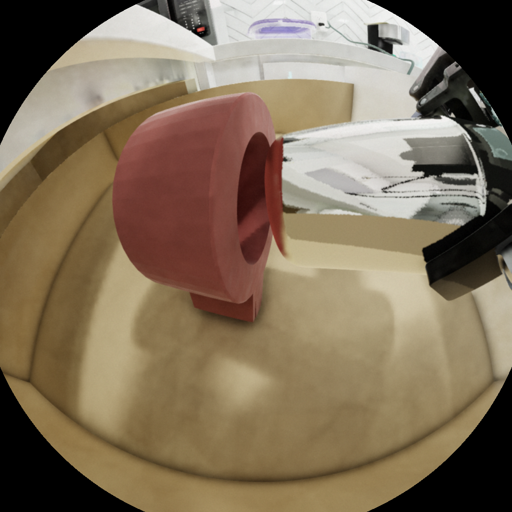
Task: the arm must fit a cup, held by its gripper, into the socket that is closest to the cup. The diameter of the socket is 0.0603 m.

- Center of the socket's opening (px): (261, 198)
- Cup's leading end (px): (287, 201)
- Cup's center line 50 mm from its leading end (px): (400, 195)
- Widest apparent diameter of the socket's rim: 133 px
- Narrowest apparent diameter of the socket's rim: 36 px
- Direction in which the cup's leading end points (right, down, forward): [-0.89, 0.00, 0.45]
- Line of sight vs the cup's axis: 74 degrees
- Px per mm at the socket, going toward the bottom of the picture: 2.2
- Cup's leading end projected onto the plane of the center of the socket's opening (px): (261, 198)
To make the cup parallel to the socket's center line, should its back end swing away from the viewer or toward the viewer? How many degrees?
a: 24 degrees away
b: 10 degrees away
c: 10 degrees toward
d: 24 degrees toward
b
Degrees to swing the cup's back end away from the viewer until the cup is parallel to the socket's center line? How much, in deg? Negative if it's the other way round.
10
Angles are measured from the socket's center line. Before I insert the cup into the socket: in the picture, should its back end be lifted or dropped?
Dropped
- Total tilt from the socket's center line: 15 degrees
